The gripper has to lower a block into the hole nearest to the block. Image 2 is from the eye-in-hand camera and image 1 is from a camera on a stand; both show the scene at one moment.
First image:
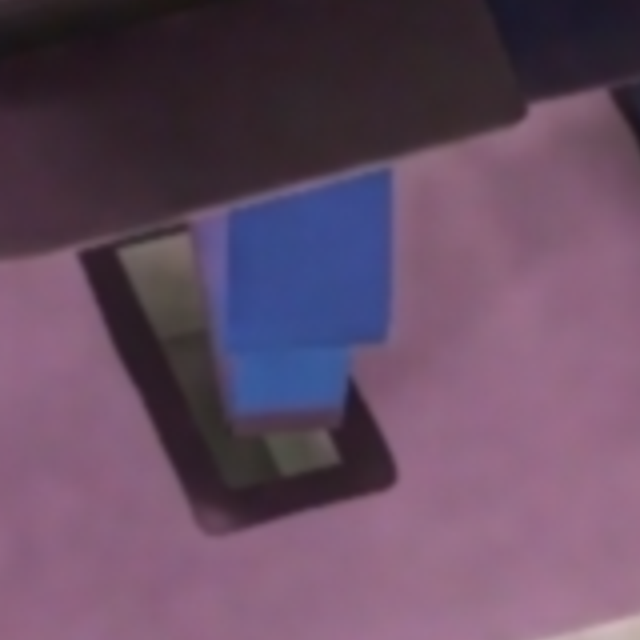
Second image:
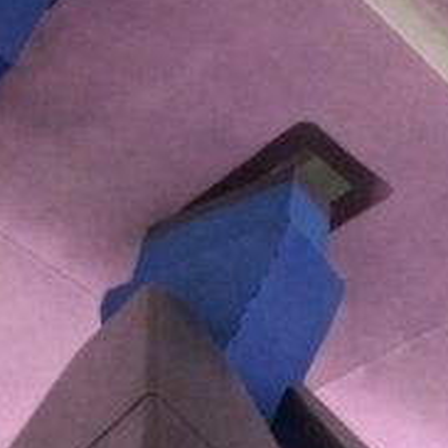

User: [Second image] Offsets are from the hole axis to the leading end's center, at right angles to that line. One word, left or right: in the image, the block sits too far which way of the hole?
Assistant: left
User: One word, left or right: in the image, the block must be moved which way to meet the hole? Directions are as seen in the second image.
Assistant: right
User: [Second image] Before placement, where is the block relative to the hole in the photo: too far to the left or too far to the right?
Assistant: It's too far to the left.
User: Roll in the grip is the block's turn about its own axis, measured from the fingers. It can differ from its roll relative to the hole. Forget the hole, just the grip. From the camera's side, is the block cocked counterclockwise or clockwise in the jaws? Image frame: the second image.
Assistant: clockwise
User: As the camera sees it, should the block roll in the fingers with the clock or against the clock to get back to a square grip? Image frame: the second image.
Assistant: against the clock
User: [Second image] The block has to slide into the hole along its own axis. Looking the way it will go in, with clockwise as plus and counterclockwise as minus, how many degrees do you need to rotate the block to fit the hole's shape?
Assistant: -12.2°
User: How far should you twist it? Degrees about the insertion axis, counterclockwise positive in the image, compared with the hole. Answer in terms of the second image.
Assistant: +12.2
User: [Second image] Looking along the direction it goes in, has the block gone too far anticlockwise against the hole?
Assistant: No
